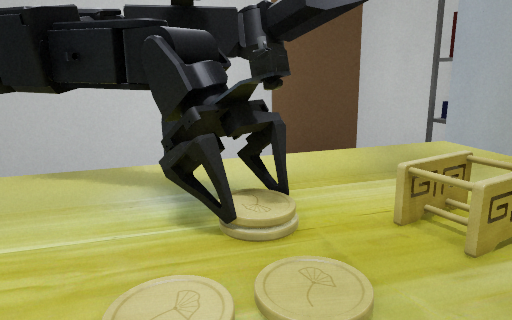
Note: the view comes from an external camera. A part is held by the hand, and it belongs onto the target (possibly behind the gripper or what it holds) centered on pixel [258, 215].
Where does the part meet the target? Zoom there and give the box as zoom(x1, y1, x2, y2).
zoom(180, 130, 350, 300)
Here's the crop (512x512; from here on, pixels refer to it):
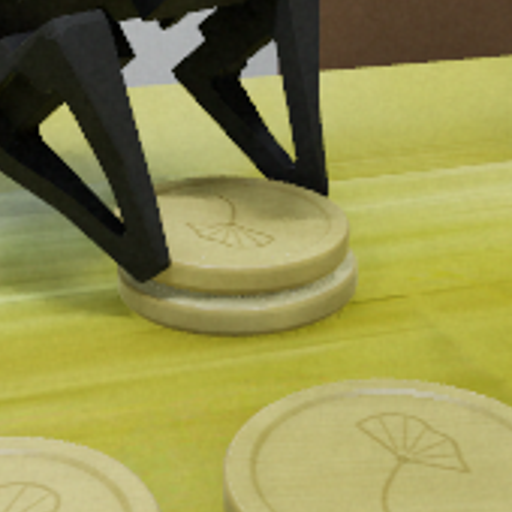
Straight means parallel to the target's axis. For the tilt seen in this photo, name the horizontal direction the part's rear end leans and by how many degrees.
Right, 3°
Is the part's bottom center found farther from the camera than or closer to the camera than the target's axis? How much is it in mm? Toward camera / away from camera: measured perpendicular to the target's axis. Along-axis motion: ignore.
Can't tell exactly from this view: somewhere between 1.0 mm closer and 10.0 mm farther. I'd look again from closer, or from another side.
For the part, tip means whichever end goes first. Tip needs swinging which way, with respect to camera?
Toward the camera.
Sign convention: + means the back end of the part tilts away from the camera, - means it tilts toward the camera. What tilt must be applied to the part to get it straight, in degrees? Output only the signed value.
+2
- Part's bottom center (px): [230, 242]
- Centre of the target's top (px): [237, 257]
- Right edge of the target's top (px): [357, 255]
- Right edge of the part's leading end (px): [347, 245]
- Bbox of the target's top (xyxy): [117, 216, 356, 309]
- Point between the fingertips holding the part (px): [242, 236]
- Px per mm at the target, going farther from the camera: 1.2
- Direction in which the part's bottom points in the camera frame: [-0.03, 0.96, 0.28]
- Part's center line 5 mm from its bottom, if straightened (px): [229, 228]
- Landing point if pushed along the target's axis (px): [230, 251]
